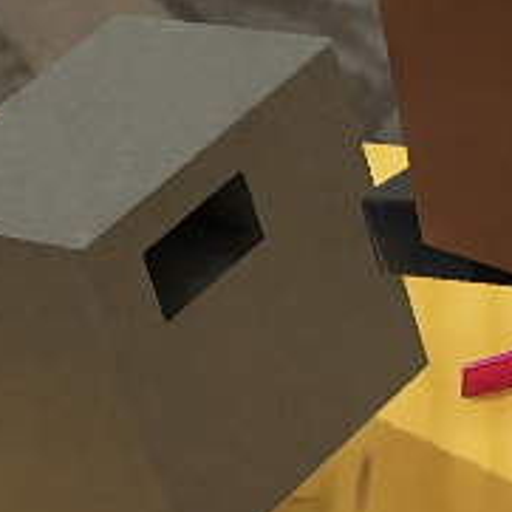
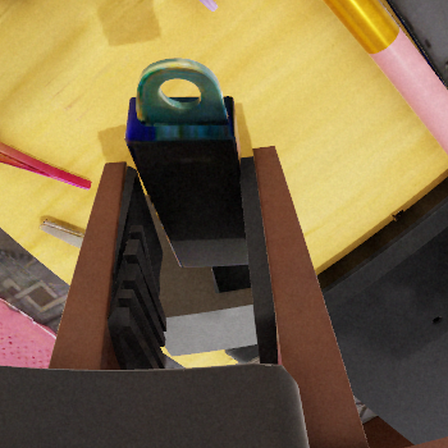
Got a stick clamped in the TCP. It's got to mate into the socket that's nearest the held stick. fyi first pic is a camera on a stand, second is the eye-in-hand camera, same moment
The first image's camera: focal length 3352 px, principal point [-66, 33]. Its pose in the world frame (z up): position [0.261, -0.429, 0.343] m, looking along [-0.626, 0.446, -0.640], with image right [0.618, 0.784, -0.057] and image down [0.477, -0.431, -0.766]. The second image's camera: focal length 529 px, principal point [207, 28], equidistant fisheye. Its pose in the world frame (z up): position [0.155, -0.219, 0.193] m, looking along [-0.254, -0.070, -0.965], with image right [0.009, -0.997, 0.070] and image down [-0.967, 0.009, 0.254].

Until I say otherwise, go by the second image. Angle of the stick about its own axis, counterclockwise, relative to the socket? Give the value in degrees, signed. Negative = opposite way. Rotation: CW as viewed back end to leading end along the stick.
-7

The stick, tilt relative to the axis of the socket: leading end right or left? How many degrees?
Left, 1°

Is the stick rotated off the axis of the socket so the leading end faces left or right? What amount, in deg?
Left, 1°

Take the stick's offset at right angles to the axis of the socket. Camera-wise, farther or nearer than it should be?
Nearer
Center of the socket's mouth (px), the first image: [204, 245]
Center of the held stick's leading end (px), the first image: [418, 200]
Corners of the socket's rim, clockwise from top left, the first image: [141, 253], [242, 168], [264, 238], [166, 324]
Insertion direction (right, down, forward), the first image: [-0.68, -0.09, 0.73]
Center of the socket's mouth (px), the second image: [244, 274]
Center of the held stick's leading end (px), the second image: [216, 250]
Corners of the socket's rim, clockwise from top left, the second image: [211, 265], [272, 254], [278, 282], [215, 293]
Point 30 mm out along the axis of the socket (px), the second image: [234, 223]
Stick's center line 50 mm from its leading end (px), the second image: [187, 130]
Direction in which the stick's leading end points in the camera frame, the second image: [0.11, 0.75, 0.65]
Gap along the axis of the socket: 30 mm
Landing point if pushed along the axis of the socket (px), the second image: [229, 298]
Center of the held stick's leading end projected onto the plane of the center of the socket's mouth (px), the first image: [216, 169]

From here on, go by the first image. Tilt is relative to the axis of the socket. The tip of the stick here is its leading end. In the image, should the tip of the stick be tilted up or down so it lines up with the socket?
up

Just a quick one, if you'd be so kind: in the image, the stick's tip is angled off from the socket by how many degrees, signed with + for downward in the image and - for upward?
+3°
